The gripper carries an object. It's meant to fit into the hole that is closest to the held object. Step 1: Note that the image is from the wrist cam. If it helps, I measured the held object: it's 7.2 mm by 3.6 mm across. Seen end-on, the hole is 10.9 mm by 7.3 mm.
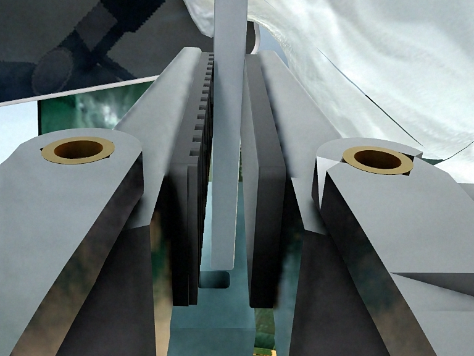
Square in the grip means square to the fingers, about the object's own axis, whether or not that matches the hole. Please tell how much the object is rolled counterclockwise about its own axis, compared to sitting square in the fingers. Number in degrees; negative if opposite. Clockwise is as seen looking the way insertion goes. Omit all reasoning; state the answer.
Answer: 1

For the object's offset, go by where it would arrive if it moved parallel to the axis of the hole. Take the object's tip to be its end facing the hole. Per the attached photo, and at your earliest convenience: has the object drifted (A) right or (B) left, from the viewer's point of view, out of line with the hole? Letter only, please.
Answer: A

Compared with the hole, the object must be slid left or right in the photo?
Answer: Left

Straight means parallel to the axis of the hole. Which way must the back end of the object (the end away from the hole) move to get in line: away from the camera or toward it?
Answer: Toward it

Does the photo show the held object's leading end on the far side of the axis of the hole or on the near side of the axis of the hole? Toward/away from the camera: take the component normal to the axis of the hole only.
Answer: near side
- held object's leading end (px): [221, 266]
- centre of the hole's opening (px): [213, 279]
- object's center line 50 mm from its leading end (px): [226, 122]
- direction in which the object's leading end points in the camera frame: [-0.04, 0.83, 0.56]

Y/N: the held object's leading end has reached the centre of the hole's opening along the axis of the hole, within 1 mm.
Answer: no
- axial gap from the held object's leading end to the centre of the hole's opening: 8.1 mm
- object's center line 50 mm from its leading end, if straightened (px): [227, 125]
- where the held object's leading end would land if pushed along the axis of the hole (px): [221, 284]
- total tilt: 2°
